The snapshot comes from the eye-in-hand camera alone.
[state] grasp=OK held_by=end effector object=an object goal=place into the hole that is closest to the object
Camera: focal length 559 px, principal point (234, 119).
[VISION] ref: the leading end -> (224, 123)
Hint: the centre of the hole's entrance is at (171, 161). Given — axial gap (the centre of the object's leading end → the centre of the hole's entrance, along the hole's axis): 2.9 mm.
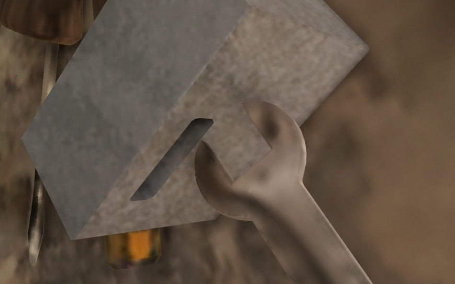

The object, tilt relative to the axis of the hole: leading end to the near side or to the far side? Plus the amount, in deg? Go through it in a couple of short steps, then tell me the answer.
If it were straight, the object would be seen about 63° from end-on
It's seen about 58° from end-on
Its back end leans 63 - 58 = 5° to the near side, so its leading end points to the far side
=> Far side, 5°

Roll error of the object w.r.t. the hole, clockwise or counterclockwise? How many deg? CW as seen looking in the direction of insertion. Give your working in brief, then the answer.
Across its leading end, its midline runs from (198, 148) to (252, 99)
Matched to the hole, that would run from (204, 149) to (246, 96)
So it's rolled about 16° clockwise
=> Clockwise, 16°

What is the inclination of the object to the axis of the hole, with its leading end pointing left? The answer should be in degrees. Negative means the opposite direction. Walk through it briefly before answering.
Leading end at (224, 123)
30 mm back along its center line: (287, 212)
If it were straight, that would be at (290, 214)
The difference has a component of 2.4 px left
At about 4.22 px/mm, that's 2.4 / 4.22 = 0.6 mm
Its back end leans asin(0.6 / 30) = 1° that way, so its leading end points right
=> -1

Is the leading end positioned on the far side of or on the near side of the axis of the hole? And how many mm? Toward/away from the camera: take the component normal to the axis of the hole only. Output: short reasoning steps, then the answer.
Leading end at (224, 123), hole at (171, 161)
Gap along the axis ≈ 2.9 mm
Pushed straight in, it lands at (219, 116)
Its miss has a component of 10.5 px to the near side
Scale that way ≈ 1.74 px/mm
Offset = 10.5 / 1.74 = 6.0 mm
=> Near side, 6.0 mm

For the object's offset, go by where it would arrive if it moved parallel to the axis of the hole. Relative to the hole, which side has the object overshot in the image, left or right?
Right
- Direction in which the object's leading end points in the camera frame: [-0.50, -0.69, 0.52]
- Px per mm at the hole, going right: 3.7
